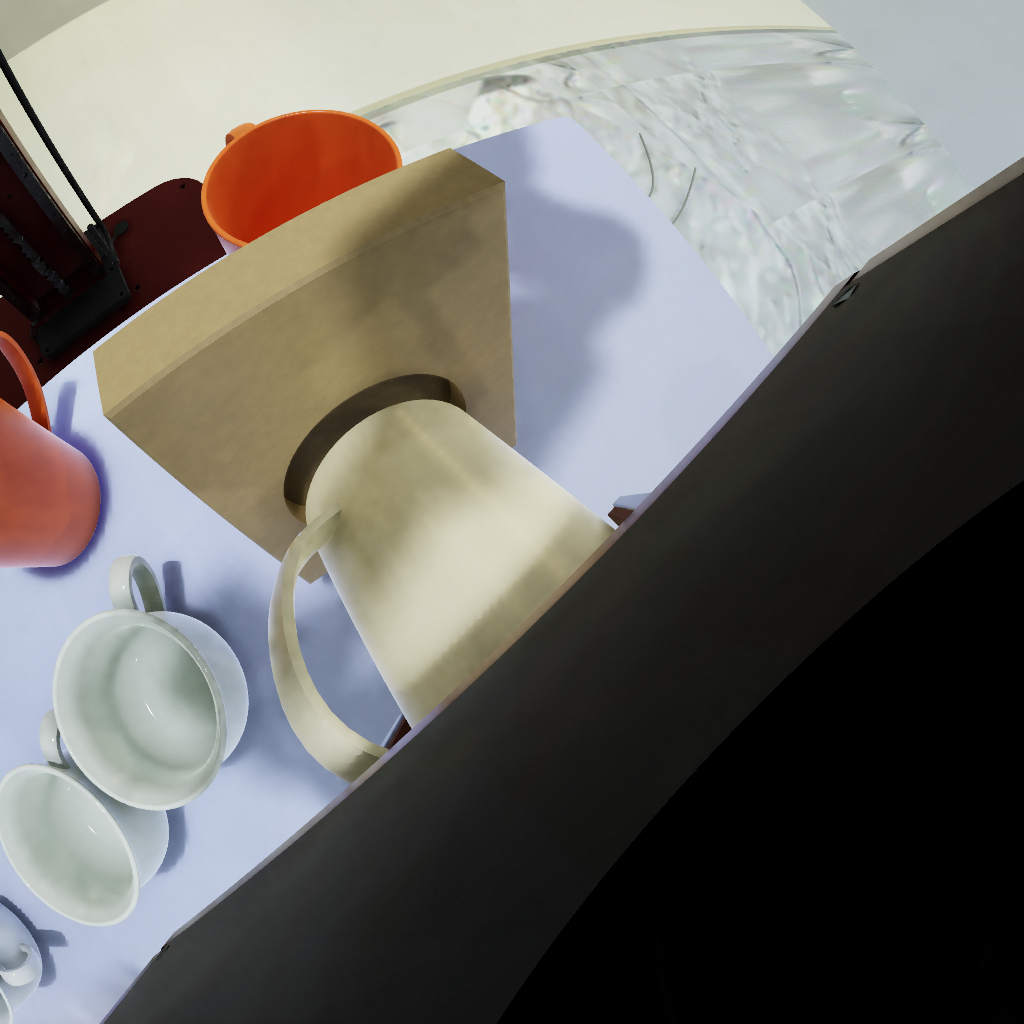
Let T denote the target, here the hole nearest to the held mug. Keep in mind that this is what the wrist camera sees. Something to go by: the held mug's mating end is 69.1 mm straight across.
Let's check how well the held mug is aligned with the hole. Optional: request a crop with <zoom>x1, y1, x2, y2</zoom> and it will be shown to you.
<zoom>130, 290, 530, 690</zoom>
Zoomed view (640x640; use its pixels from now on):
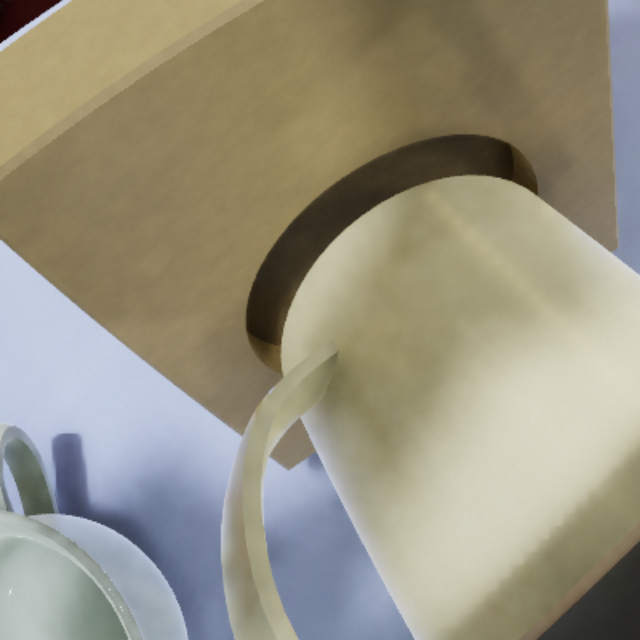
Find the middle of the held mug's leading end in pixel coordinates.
(429, 315)
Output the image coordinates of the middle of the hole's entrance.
(399, 268)
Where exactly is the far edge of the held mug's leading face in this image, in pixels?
(484, 389)
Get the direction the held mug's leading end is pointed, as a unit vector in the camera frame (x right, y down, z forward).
[-0.60, -0.61, 0.52]
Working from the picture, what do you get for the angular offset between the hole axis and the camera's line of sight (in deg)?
57°
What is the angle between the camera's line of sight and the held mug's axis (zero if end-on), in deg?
49°
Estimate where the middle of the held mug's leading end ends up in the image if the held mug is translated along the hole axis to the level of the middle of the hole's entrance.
(406, 282)
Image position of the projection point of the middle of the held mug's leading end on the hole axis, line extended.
(422, 301)
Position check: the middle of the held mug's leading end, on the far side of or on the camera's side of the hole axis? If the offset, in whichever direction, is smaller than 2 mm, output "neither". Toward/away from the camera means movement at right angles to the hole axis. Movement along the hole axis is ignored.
far side
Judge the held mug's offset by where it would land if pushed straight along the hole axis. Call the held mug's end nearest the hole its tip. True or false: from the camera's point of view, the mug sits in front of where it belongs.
False
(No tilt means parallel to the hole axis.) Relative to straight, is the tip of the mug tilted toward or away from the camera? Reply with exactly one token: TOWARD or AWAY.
AWAY
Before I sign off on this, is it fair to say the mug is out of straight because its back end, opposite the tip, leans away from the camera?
No
